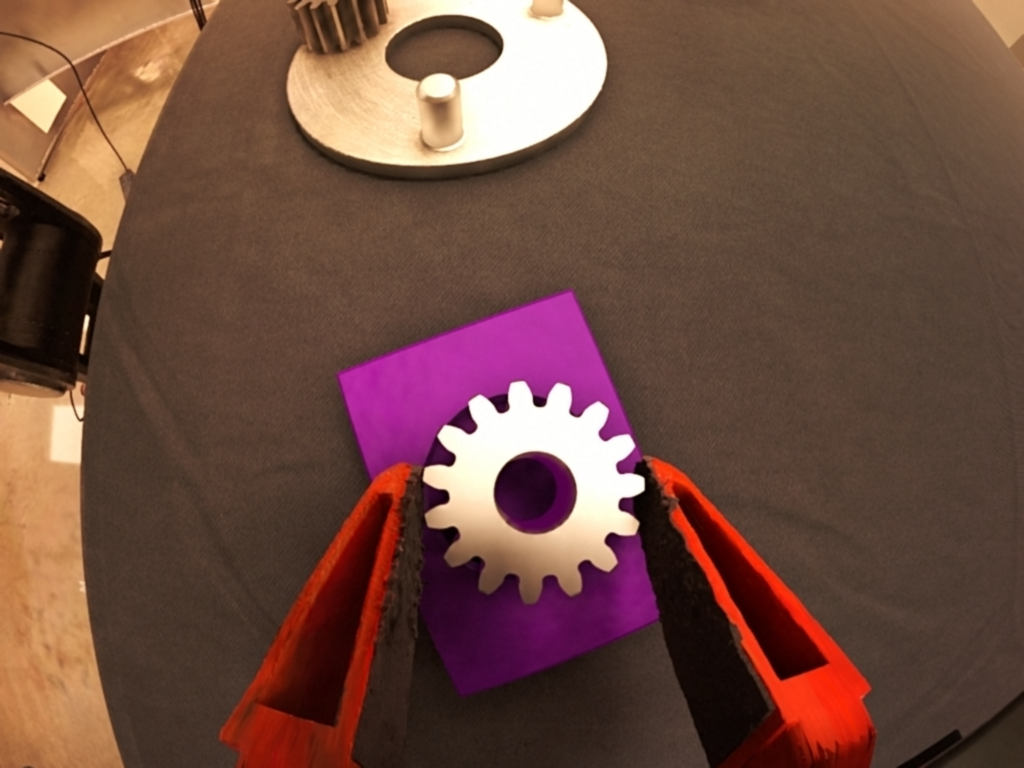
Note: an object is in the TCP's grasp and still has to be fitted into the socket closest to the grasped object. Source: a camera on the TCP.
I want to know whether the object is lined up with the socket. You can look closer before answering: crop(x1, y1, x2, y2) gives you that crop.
crop(330, 320, 670, 660)
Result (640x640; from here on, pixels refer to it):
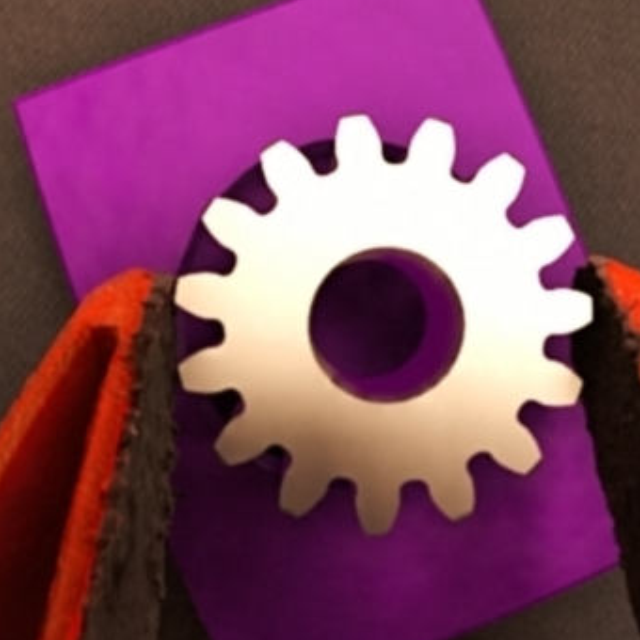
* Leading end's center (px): [367, 318]
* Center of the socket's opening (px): [349, 314]
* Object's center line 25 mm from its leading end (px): [386, 324]
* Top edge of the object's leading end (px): [366, 151]
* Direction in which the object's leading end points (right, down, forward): [-0.05, 0.20, 0.98]

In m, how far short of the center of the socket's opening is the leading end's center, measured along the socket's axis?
Hard to tell when looking along the axis: probably 0.0000 to 0.0050 m. A side view would help.
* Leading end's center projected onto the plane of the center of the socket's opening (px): [365, 318]

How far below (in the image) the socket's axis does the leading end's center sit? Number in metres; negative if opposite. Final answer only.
0.0005
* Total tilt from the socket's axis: 0 deg
